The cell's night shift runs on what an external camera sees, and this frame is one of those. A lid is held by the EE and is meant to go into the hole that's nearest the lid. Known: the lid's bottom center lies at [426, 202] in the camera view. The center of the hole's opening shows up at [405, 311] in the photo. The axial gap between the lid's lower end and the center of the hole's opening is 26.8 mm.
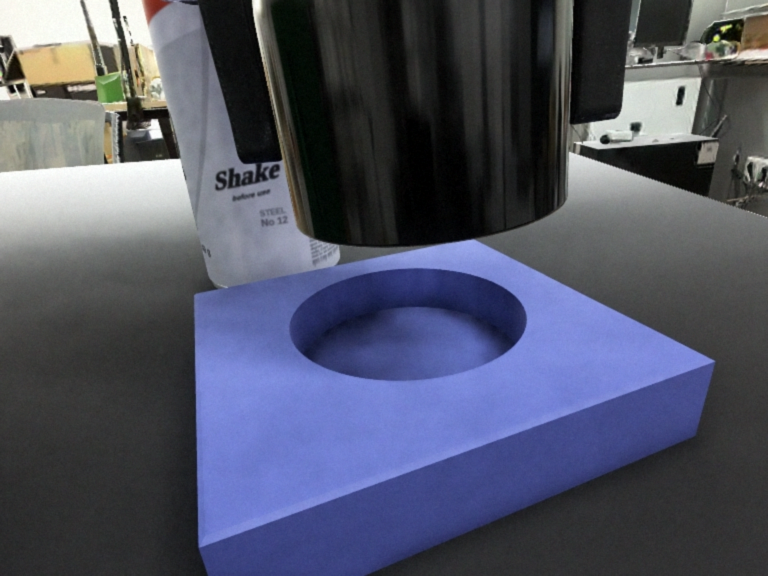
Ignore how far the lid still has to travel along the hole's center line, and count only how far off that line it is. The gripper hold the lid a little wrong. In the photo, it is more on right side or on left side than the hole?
Right side
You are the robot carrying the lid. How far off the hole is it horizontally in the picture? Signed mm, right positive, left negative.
+6 mm
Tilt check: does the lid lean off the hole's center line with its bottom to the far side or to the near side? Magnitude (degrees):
0.2° to the far side
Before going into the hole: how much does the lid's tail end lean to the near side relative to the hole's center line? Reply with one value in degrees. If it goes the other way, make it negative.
0.2
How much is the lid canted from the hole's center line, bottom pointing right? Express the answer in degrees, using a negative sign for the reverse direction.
3.3
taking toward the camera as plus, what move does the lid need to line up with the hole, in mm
-4 mm
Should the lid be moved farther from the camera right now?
Yes
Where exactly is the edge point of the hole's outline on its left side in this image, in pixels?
[292, 316]
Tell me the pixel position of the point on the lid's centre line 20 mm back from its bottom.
[417, 95]
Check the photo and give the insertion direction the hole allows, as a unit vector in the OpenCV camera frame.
[0.07, 0.91, 0.41]
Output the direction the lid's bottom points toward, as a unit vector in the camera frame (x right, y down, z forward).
[0.13, 0.90, 0.41]
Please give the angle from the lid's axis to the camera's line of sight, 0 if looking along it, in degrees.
75.8
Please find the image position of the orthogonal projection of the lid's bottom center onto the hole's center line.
[399, 198]
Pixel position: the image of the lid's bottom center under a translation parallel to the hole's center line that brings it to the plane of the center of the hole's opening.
[430, 319]
